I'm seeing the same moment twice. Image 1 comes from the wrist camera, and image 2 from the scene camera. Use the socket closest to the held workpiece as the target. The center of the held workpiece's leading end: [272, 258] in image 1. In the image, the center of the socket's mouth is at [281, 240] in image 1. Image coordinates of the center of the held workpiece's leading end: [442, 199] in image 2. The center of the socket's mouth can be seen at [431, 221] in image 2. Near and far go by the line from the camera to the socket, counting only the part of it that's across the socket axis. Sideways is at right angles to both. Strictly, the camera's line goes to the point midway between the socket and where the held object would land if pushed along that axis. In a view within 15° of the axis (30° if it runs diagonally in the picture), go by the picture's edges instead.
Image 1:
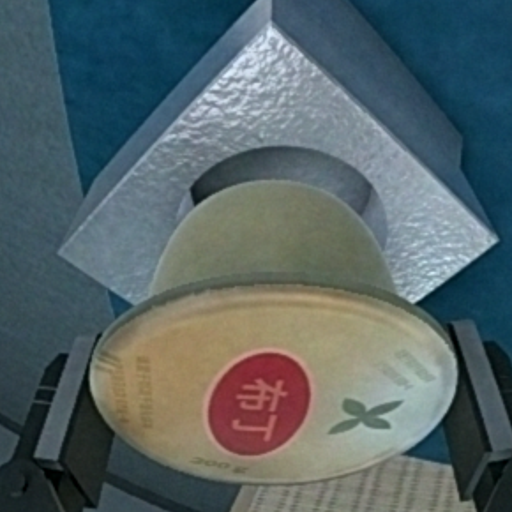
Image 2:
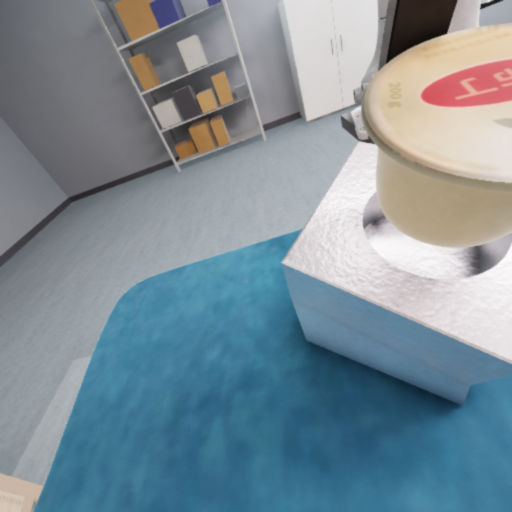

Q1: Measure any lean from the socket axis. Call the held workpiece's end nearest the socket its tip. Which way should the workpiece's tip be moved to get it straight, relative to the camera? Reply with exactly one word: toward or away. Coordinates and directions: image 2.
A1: toward

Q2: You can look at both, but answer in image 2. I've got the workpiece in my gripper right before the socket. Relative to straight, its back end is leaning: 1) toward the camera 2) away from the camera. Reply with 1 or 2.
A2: 1

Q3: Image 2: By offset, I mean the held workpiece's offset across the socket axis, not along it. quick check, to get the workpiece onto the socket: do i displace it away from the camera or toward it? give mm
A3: toward the camera, 3.8 mm

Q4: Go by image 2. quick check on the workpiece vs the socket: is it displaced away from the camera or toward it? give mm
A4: away from the camera, 3.8 mm
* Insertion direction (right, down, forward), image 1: [0.00, -0.47, 0.88]
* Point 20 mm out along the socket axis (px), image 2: [447, 192]
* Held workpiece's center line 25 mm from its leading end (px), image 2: [465, 155]
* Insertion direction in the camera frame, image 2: [0.21, 0.51, 0.83]
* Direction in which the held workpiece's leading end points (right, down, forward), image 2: [0.24, 0.49, 0.84]
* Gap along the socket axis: 11.5 mm
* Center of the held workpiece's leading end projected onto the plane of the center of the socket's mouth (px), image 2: [433, 215]
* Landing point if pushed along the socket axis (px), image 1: [272, 232]
